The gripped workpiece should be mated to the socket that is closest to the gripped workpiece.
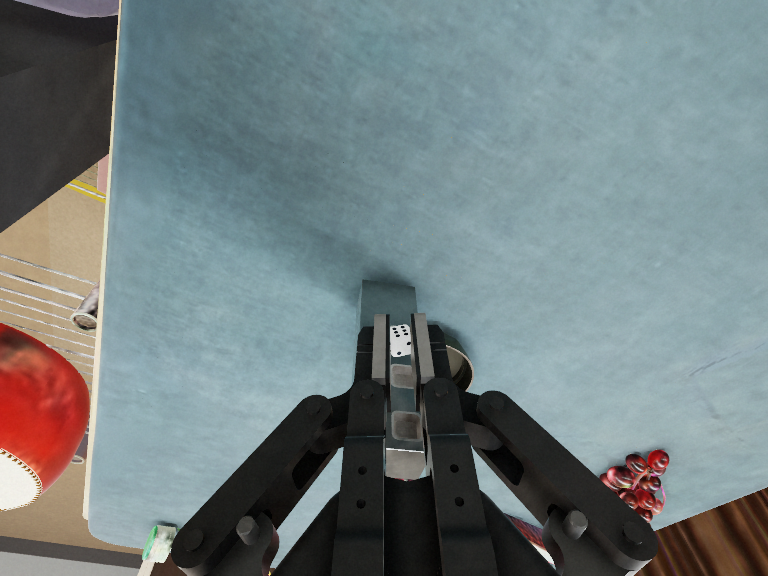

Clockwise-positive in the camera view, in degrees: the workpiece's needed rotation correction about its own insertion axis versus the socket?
14°

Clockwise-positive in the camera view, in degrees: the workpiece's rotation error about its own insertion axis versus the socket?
-14°

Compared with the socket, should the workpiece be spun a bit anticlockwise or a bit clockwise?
clockwise

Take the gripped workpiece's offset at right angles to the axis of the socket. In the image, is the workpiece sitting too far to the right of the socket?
No

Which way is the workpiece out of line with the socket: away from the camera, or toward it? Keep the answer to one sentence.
It is out of line toward the camera.

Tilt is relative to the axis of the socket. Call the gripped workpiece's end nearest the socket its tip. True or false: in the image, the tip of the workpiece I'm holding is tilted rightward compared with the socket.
True

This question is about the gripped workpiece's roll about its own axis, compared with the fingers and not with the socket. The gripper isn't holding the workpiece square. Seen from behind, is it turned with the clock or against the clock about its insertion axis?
It's turned against the clock.

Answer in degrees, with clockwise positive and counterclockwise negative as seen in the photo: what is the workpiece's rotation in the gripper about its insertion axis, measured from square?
-15°

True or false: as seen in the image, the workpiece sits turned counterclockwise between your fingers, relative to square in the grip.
True
